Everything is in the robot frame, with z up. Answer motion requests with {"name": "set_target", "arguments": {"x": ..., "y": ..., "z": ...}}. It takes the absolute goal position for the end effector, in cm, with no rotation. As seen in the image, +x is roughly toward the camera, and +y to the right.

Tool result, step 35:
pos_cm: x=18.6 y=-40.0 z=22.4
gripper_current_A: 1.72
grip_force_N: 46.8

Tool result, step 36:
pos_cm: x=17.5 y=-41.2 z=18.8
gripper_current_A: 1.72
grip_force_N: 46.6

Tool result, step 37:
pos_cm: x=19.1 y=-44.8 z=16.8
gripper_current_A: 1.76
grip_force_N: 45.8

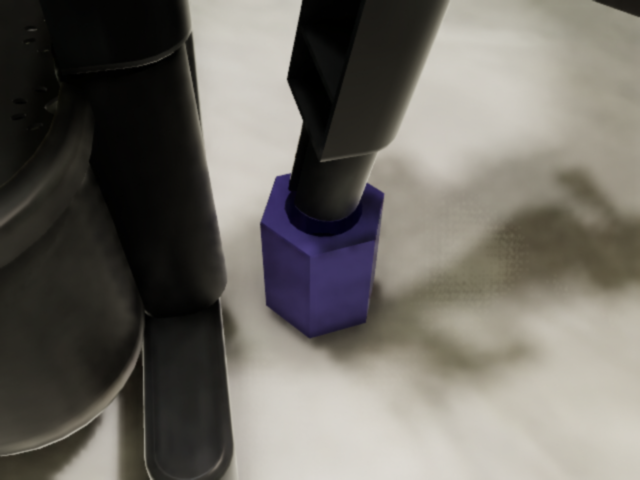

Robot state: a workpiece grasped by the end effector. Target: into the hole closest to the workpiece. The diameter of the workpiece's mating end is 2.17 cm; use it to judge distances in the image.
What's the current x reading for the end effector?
19.1 cm

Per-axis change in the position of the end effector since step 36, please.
x=1.6 y=-3.6 z=-2.0
